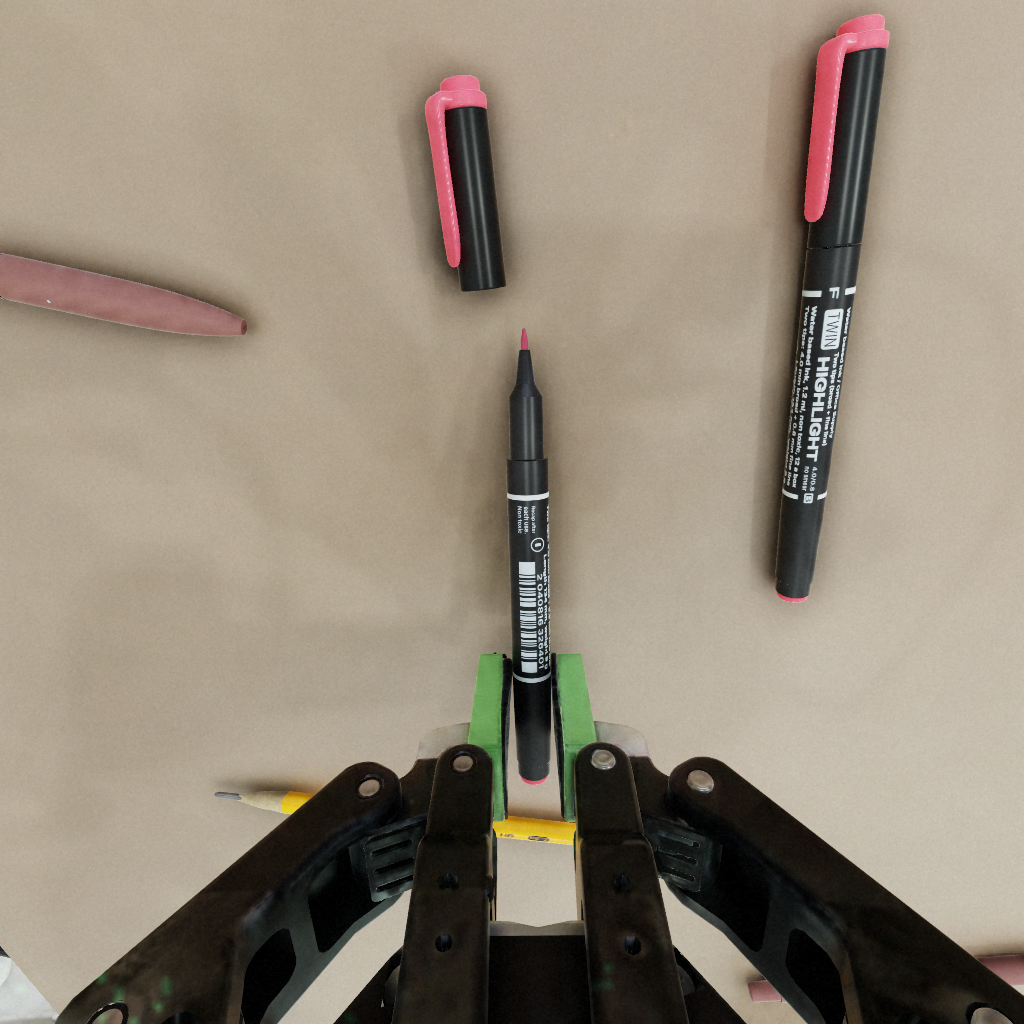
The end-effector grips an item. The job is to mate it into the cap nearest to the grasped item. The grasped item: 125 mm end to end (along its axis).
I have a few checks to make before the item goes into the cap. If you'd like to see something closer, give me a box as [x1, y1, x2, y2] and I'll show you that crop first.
[420, 260, 610, 450]
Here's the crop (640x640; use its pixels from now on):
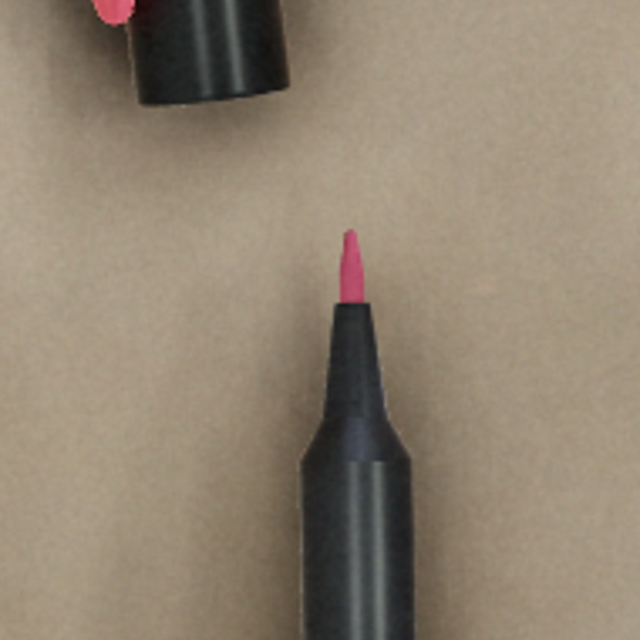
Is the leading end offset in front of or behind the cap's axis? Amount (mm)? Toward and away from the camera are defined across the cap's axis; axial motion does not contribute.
Can't tell exactly from this view: probably between 5.0 mm in front and 10.0 mm behind. A closer look or another angle would help.
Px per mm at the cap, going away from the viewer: 0.9
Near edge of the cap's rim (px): (212, 101)
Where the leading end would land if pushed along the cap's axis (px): (337, 82)
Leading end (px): (350, 229)
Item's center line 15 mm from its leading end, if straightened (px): (369, 436)
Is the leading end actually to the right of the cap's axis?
Yes
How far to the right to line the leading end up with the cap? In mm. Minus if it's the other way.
-8.6
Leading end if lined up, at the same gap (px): (231, 244)
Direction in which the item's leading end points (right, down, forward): [-0.03, -0.97, -0.23]
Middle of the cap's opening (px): (214, 97)
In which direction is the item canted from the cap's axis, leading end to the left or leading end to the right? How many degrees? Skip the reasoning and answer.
Right, 4.5°
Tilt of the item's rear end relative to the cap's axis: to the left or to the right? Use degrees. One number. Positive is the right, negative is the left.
-4.5
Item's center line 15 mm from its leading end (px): (355, 442)
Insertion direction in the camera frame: [-0.11, -0.90, -0.42]
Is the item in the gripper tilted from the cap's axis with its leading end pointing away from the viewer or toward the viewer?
Away
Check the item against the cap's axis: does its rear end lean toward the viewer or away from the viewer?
Toward
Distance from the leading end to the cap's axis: 8.7 mm
